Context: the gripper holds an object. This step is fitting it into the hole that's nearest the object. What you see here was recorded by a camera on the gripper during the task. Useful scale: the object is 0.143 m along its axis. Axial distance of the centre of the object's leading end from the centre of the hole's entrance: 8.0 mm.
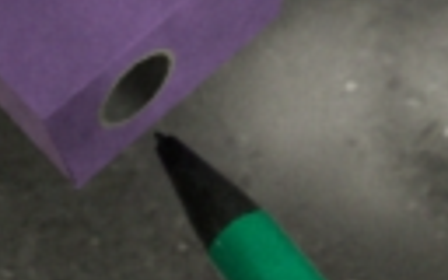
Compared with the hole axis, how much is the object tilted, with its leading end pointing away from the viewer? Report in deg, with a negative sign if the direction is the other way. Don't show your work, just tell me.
18
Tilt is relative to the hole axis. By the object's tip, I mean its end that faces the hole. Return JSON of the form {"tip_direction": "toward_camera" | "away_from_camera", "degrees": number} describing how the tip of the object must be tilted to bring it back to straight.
{"tip_direction": "toward_camera", "degrees": 18}
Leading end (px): [156, 133]
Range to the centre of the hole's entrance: 12.2 cm
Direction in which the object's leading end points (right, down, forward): [-0.47, -0.63, 0.62]
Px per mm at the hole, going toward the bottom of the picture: 6.1
